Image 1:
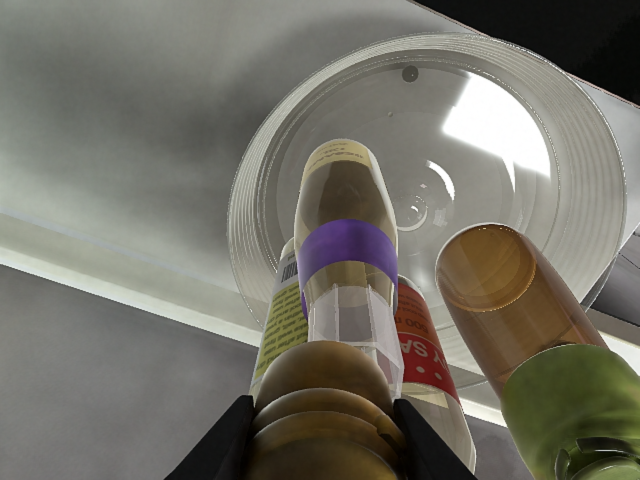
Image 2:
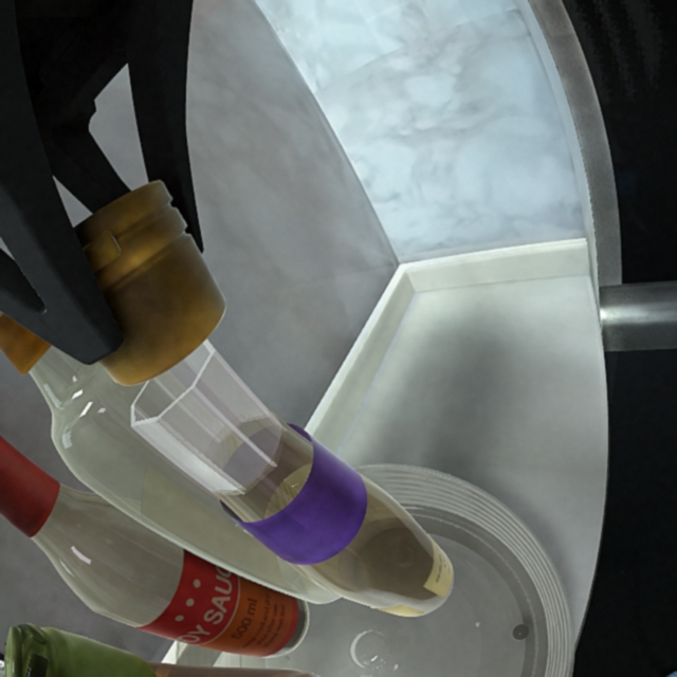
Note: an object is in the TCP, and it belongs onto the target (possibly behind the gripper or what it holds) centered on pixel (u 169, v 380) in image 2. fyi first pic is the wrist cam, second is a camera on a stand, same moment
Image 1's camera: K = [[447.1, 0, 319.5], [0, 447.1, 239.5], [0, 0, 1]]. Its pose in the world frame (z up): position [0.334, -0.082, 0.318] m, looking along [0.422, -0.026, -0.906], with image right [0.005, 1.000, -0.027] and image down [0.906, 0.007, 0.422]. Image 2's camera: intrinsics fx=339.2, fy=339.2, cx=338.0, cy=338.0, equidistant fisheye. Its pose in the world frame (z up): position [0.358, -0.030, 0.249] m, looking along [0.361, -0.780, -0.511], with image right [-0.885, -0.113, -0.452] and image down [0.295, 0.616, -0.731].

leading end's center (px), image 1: (324, 396)
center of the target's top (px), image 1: (353, 381)
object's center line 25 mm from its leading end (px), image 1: (322, 471)
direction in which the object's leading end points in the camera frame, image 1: [0.03, -0.29, 0.96]
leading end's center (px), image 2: (168, 337)
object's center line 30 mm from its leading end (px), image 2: (102, 229)
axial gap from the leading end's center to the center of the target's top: 6.7 mm
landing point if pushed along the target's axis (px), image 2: (184, 357)
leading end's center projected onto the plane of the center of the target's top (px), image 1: (324, 378)
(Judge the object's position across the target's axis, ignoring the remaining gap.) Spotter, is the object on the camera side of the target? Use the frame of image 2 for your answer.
No
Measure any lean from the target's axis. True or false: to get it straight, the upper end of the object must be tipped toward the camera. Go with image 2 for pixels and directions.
False
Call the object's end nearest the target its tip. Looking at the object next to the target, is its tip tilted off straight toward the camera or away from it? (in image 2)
Its tip is tilted off away from the camera.
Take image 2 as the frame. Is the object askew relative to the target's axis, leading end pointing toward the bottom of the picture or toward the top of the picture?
down
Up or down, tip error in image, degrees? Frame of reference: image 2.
Down 5°
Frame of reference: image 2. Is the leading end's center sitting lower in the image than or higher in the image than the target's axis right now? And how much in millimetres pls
higher, 6.7 mm
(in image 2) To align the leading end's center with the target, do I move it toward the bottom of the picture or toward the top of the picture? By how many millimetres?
down, 6.7 mm
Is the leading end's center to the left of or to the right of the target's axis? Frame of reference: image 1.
left
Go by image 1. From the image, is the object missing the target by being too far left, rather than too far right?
Yes
